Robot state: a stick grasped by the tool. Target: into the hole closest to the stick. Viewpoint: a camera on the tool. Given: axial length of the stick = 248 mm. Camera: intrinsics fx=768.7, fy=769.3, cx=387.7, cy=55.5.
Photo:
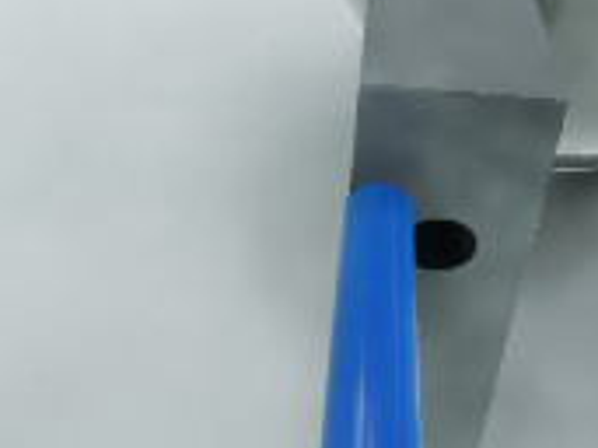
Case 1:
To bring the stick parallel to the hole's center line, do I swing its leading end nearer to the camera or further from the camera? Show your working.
If it were straight, the stick would be seen about 42° from end-on
It's seen about 38° from end-on
Its back end leans 42 - 38 = 4° nearer to the camera, so its leading end points further from the camera
Final answer: Nearer
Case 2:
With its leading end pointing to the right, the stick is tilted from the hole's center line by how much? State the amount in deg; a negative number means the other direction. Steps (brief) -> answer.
Leading end at (377, 209)
20 mm back along its center line: (371, 347)
If it were straight, that would be at (371, 356)
The difference has a component of 0.3 px to the right
At about 10.87 px/mm, that's 0.3 / 10.87 = 0.0 mm
Its back end leans asin(0.0 / 20) = 0° that way
Final answer: 0
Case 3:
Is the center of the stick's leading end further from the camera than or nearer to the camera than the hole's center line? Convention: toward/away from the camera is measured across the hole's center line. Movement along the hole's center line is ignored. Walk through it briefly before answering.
Leading end at (377, 209), hole at (438, 245)
Gap along the axis ≈ 3.3 mm
Pushed straight in, it lands at (377, 190)
Its miss has a component of 55.3 px nearer to the camera
Scale that way ≈ 6.24 px/mm
Offset = 55.3 / 6.24 = 8.9 mm
Final answer: Nearer
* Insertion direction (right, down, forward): [0.02, -0.50, 0.86]
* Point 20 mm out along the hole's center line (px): (446, 386)
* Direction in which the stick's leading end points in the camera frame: [0.02, -0.45, 0.89]
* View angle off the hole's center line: 44°
